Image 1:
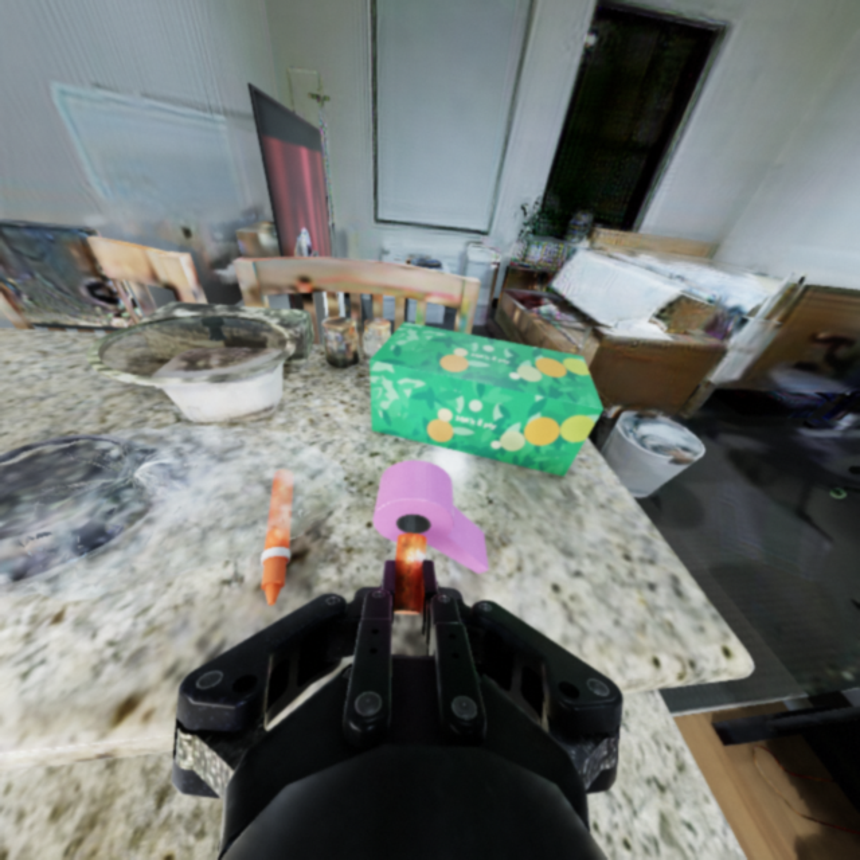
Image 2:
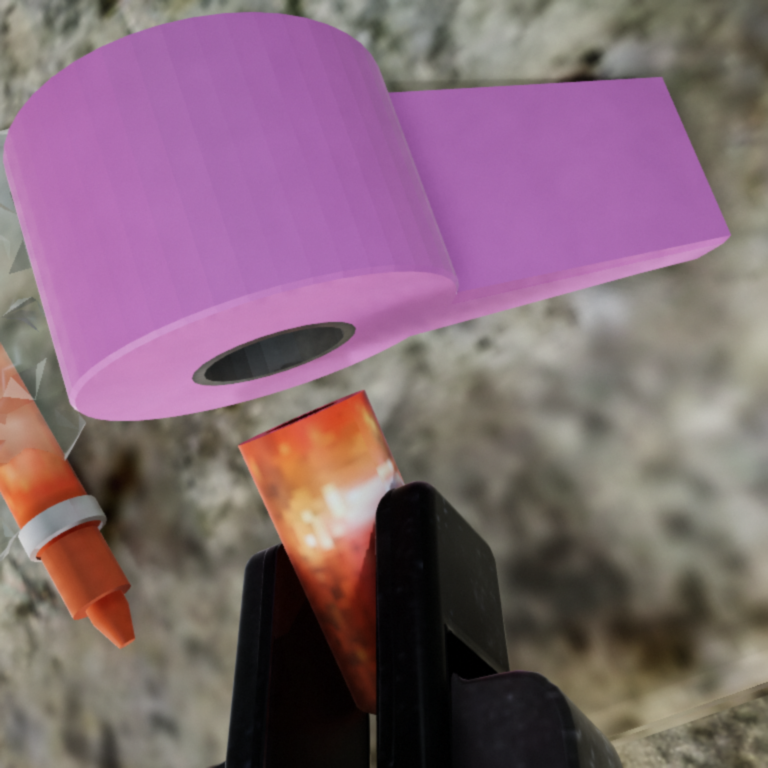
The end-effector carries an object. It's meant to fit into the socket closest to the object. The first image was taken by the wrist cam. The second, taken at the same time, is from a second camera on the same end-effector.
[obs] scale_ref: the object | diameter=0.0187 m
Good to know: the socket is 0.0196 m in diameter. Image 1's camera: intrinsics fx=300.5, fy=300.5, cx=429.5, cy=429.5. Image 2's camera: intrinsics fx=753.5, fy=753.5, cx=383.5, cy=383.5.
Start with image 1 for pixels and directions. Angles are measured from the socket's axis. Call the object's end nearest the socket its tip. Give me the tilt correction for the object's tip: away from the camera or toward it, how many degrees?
Away from the camera, 12°

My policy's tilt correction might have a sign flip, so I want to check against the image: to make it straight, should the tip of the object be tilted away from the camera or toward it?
The tip should be tilted away from the camera.

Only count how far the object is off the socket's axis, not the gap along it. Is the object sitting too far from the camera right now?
Yes

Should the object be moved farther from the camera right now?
No
